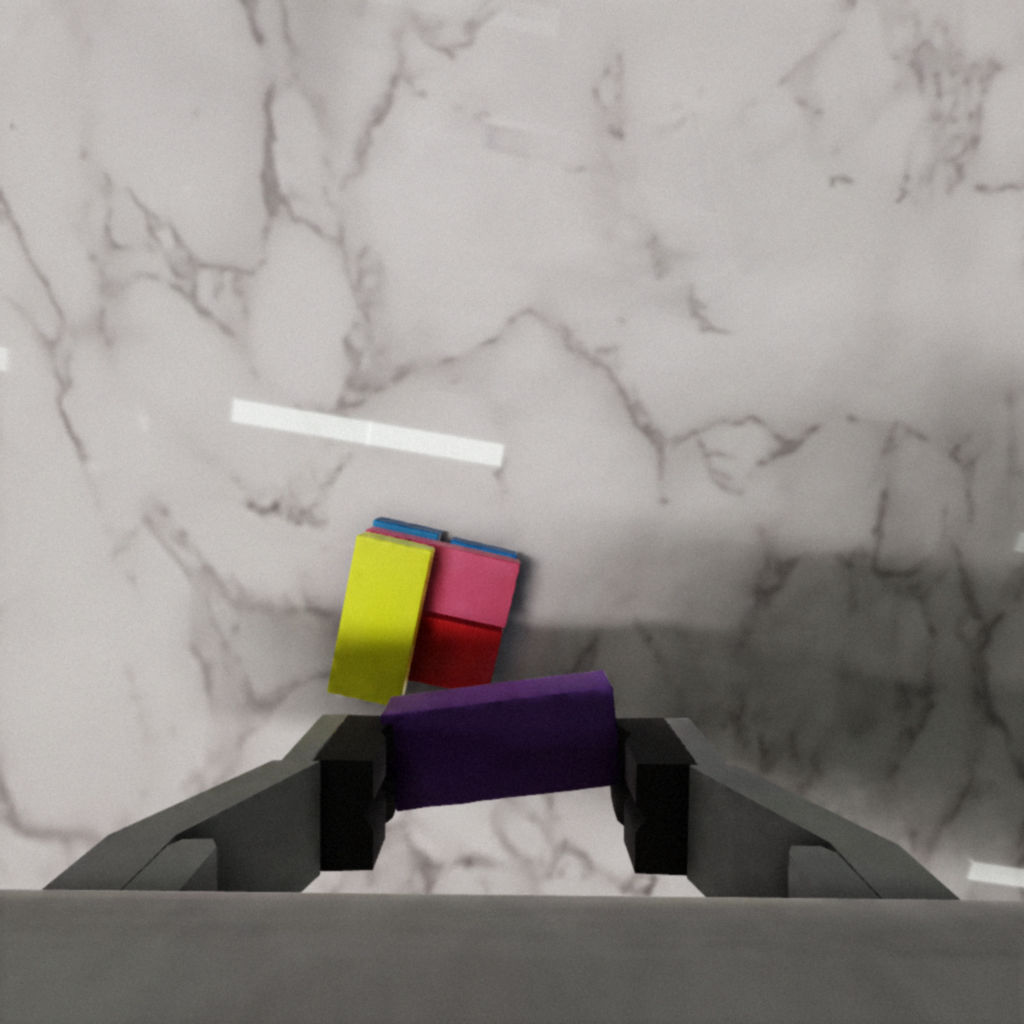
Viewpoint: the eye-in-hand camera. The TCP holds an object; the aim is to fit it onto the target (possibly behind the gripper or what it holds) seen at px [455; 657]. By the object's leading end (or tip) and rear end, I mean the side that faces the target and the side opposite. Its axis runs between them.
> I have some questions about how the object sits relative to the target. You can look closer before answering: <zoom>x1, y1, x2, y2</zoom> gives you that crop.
<zoom>340, 510, 730, 900</zoom>
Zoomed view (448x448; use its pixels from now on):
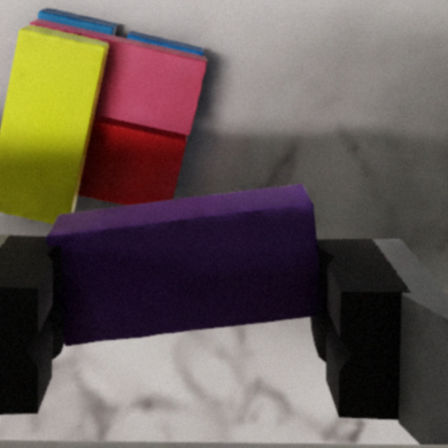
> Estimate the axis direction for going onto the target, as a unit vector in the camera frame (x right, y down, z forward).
[-0.01, -0.10, 0.99]
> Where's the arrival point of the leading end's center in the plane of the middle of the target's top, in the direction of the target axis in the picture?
(188, 167)
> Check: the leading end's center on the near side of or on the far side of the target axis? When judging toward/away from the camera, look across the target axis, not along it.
near side
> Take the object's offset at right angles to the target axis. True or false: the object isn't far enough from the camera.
True
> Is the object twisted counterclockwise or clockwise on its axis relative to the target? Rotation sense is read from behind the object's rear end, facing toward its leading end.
counterclockwise
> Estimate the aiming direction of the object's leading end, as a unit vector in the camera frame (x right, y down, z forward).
[0.00, -0.10, 0.99]
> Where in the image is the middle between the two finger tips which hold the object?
(190, 273)
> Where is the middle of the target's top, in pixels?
(132, 168)
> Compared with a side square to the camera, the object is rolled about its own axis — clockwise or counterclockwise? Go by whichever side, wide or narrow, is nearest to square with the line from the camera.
counterclockwise
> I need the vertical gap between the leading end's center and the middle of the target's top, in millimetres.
33
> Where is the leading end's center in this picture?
(187, 250)
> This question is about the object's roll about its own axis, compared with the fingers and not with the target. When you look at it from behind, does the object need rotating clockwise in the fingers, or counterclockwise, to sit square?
clockwise
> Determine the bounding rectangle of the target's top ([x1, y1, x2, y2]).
[76, 120, 188, 216]
